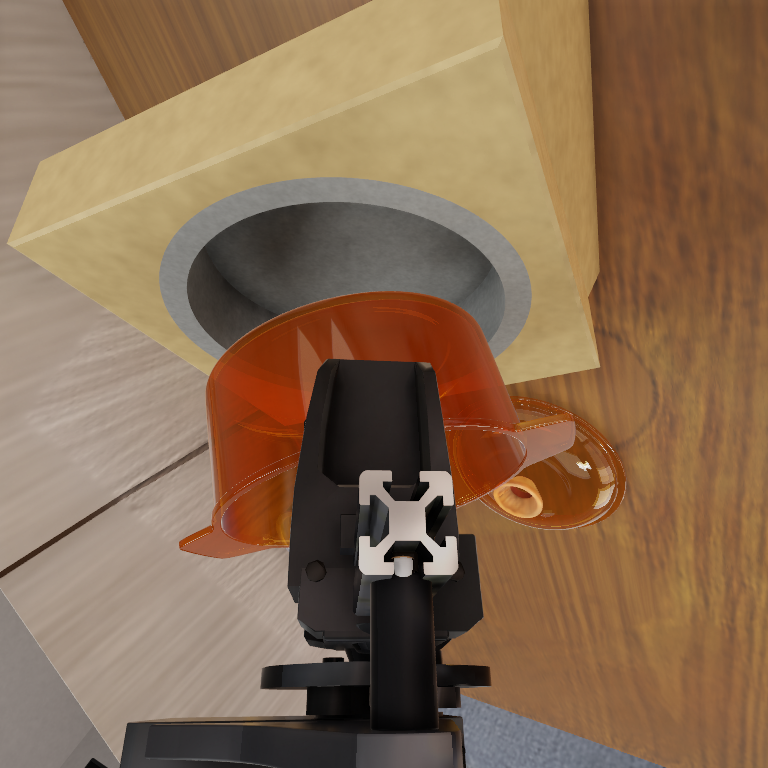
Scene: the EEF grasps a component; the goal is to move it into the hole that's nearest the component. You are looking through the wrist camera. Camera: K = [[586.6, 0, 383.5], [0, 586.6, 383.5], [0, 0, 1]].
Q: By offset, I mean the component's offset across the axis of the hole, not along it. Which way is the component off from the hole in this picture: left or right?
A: right
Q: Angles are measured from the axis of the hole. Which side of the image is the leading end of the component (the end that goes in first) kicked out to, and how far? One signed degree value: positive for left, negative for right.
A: 15°
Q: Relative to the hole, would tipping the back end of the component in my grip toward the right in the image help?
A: No
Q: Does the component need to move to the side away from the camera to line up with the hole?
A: No
